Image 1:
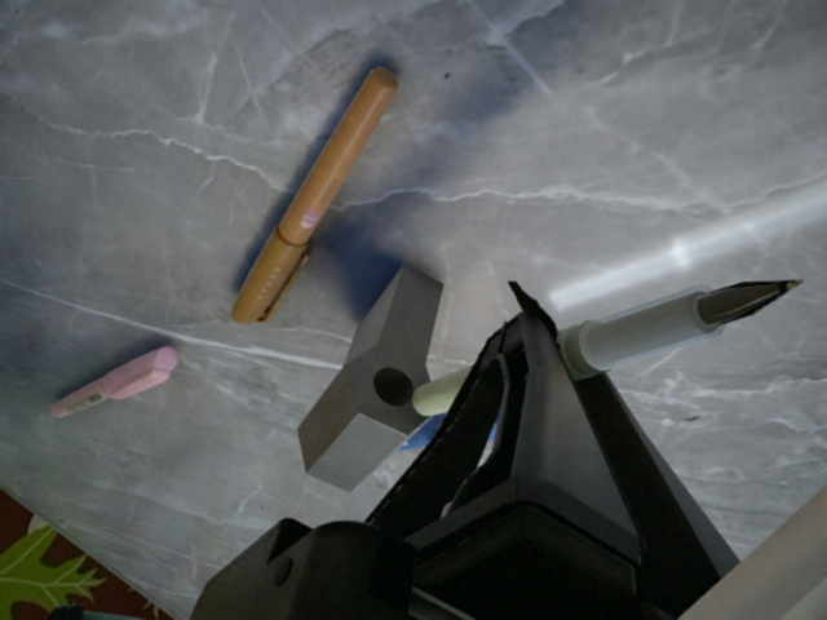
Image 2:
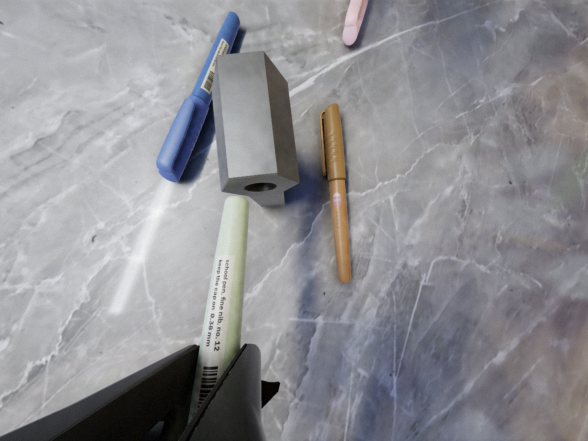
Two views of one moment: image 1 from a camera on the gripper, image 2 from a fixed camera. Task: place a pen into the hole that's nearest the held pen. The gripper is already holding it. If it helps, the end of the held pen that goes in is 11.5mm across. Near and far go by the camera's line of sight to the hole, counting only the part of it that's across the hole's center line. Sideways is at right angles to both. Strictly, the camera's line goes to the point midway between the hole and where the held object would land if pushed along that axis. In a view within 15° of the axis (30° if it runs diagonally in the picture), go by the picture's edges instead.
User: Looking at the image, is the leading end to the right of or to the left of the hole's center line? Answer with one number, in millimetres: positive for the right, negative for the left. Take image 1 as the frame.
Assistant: +10.2

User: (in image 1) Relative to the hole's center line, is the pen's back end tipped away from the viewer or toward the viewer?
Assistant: Toward

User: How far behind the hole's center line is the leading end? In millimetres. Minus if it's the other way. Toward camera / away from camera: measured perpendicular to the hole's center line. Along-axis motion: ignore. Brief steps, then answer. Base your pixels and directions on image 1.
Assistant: Image 1: leading end at (423, 401), hole at (393, 386)
Image 2: leading end at (237, 199), hole at (260, 187)
Let g be the gap along the axis, d the offset away from image 1's camera, and s the offset to the right in image 1
s ≈ 10.2 mm
In image 1 it looks 2.9 mm out along the axis: 0.64 g + 0.77 d - 0.03 s = 2.9
In image 2 it looks 4.2 mm out along the axis: 0.97 g + 0.25 d - 0.07 s = 4.2
Solving: g = 5.1 mm, d = -0.1 mm
Answer: -0.1

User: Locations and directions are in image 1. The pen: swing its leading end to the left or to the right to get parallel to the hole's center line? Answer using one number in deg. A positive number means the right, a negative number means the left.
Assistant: +12
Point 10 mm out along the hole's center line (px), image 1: (407, 371)
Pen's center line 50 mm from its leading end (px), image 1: (514, 372)
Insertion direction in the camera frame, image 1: [-0.45, 0.56, 0.70]
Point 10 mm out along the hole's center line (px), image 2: (263, 209)
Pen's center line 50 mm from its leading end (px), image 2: (221, 341)
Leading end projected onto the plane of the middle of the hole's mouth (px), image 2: (236, 187)
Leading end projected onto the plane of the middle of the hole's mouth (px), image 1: (416, 408)
